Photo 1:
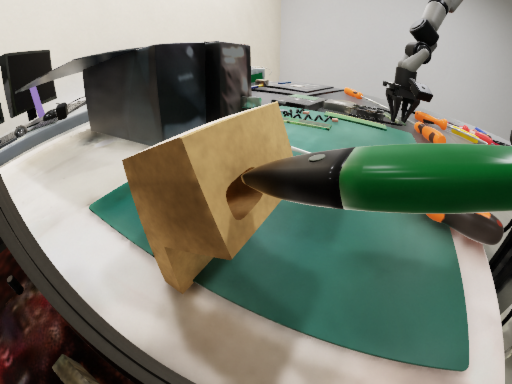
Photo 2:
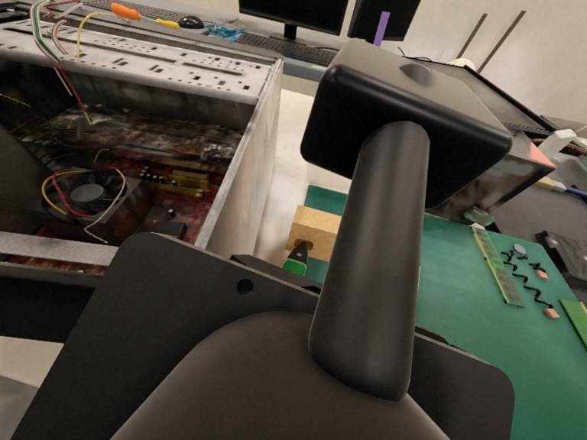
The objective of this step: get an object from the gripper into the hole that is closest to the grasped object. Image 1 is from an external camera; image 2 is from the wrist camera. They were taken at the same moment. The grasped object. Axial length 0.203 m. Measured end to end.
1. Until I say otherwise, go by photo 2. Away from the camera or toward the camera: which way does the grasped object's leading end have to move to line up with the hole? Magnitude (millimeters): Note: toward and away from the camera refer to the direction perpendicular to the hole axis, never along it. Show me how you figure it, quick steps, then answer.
Photo 2: leading end at (304, 241), hole at (303, 244)
Photo 1: leading end at (243, 178), hole at (246, 192)
Let g be the gap along the axis, d the offset away from photo 2's camera, and s the offset to the right in photo 2
s ≈ 0.5 mm
In photo 2 it looks -3.6 mm out along the axis: 0.64 g + 0.77 d = -3.6
In photo 1 it looks -4.9 mm across the axis (down is positive): 0.84 d - 0.54 s = -4.9
Solving: g = 1.0 mm, d = -5.5 mm
Answer: 5.5 mm away

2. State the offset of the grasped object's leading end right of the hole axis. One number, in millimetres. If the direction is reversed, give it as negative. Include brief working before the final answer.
Leading end at (304, 241), hole at (303, 244)
Gap along the axis ≈ 1.1 mm
Pushed straight in, it lands at (304, 241)
Its miss has a component of 0.4 px right
Scale that way ≈ 0.88 px/mm
Offset = 0.4 / 0.88 = 0.5 mm
Answer: 0.5

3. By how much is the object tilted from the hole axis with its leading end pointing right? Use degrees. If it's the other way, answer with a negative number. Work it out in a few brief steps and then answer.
Leading end at (304, 241)
30 mm back along its center line: (297, 259)
If it were straight, that would be at (301, 260)
The difference has a component of 3.8 px left
At about 1.0 px/mm, that's 3.8 / 1.0 = 3.8 mm
Its tail end leans asin(3.8 / 30) = 7° that way, so its leading end points right
Answer: 7
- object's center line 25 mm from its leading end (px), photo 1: (308, 176)
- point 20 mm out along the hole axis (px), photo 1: (297, 189)
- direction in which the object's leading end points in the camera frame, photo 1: [-0.76, -0.02, 0.65]
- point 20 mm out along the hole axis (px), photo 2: (301, 256)
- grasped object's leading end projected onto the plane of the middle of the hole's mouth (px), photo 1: (241, 178)

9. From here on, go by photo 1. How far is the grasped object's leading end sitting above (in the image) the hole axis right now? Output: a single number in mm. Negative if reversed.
5.0

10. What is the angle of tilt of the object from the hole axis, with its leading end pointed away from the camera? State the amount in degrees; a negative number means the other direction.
7

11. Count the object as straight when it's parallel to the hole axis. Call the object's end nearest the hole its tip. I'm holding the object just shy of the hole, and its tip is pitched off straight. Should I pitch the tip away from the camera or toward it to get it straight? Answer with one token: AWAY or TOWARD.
TOWARD

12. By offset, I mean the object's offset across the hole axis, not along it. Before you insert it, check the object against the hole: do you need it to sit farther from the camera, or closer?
Farther

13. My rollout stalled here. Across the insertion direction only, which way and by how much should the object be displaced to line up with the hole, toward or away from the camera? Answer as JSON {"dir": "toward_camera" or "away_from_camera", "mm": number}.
{"dir": "away_from_camera", "mm": 2.4}
